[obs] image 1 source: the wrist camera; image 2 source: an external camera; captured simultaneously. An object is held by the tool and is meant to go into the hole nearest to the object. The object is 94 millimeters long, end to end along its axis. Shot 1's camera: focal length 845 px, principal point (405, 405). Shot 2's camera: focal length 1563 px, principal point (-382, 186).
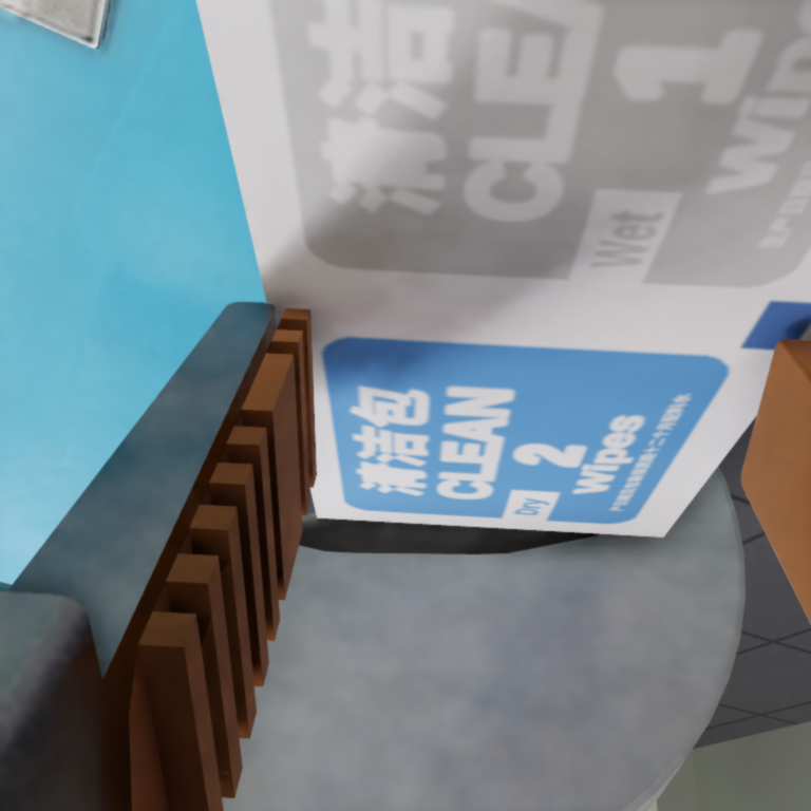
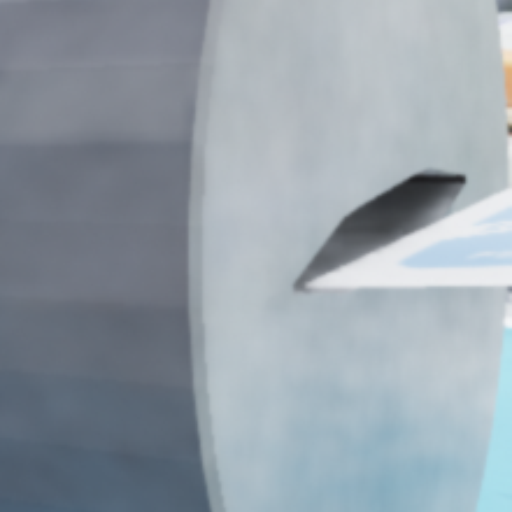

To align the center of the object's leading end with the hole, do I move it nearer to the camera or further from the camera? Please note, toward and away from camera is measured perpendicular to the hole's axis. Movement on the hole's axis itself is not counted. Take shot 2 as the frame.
further
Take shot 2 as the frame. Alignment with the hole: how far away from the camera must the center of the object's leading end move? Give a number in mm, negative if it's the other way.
10
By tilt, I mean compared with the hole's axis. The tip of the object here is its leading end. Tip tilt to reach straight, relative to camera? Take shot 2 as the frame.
7.7° toward the camera.
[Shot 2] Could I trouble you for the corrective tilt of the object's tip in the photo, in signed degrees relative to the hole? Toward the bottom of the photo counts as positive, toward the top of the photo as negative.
-3.8°
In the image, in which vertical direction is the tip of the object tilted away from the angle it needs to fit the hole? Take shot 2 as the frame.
Down
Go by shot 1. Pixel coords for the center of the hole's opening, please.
(416, 531)
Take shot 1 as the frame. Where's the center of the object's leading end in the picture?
(489, 526)
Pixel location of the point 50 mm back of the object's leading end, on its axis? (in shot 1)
(547, 292)
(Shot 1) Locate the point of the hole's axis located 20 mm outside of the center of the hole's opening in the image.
(400, 455)
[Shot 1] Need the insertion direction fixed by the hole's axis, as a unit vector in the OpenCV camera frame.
[0.11, 0.57, 0.81]
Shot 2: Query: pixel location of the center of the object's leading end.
(431, 226)
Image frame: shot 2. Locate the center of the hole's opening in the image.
(390, 227)
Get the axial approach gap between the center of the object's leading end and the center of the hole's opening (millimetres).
6 mm
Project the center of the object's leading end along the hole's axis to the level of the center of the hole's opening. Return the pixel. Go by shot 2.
(352, 224)
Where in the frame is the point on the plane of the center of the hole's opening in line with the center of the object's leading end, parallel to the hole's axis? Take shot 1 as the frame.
(490, 546)
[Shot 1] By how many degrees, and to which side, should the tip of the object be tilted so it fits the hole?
5.8° to the right
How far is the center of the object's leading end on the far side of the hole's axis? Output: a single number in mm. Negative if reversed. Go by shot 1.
-4
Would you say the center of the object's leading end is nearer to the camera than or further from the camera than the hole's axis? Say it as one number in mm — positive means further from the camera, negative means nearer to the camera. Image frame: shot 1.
-4
